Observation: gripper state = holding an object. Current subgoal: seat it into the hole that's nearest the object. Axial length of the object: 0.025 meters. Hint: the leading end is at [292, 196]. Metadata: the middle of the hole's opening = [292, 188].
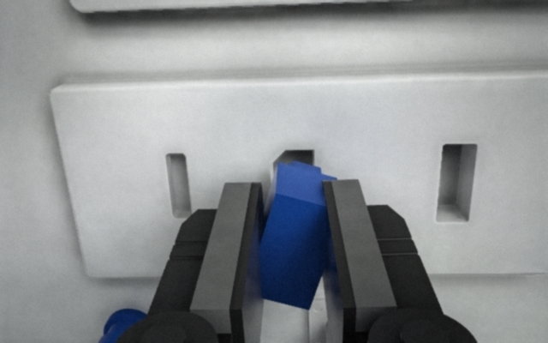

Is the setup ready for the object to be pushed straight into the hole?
Yes. It's lined up and straight, so slide it straight in.
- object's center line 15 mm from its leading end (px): [293, 227]
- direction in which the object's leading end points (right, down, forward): [0.03, -0.36, 0.93]
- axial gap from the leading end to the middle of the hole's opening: 5 mm
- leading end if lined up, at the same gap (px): [292, 197]
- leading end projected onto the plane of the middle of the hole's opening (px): [292, 187]
